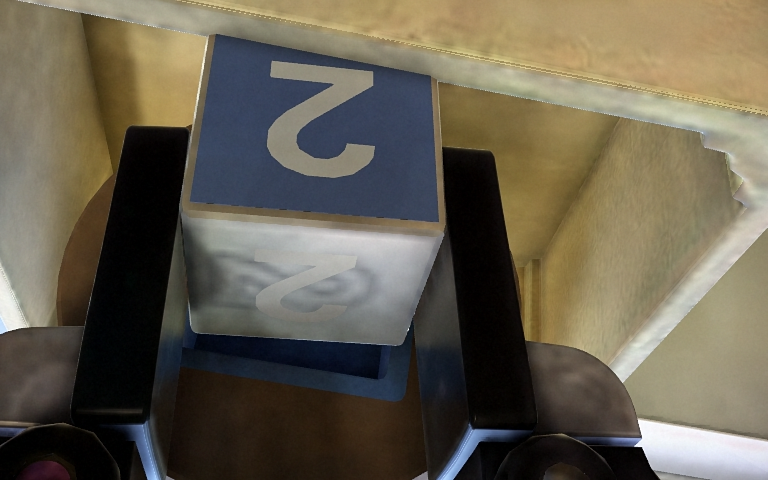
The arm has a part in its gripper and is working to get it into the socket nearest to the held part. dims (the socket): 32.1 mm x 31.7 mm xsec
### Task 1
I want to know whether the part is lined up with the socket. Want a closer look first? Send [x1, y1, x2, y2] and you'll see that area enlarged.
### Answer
[100, 30, 540, 470]
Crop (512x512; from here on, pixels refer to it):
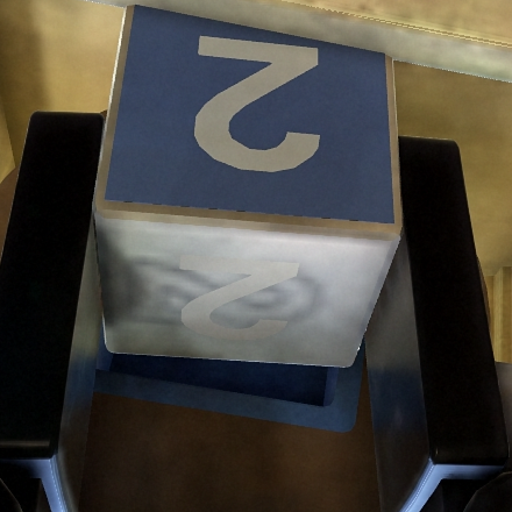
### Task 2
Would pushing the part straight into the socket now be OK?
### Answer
Not yet. Turn the part 7° clockwise, as seen from its tail end. Move the part 2.4 mm further from the camera. Then push it straight in.
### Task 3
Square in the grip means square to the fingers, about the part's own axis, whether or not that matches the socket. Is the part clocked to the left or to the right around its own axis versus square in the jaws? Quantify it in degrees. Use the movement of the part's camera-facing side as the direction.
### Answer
Left, 2°
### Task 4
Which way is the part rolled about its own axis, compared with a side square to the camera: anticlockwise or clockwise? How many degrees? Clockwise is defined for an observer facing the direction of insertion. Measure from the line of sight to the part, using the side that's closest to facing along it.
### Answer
Anticlockwise, 4°
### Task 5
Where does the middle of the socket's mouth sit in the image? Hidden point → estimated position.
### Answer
(231,284)
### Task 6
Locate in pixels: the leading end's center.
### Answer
(236,260)
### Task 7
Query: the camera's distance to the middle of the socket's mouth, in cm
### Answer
13.1 cm
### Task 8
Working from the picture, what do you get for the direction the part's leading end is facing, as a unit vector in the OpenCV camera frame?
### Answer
[-0.15, 0.55, 0.82]
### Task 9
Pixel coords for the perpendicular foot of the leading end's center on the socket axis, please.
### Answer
(236,245)
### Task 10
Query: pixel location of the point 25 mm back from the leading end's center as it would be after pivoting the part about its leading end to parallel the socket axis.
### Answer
(251,132)
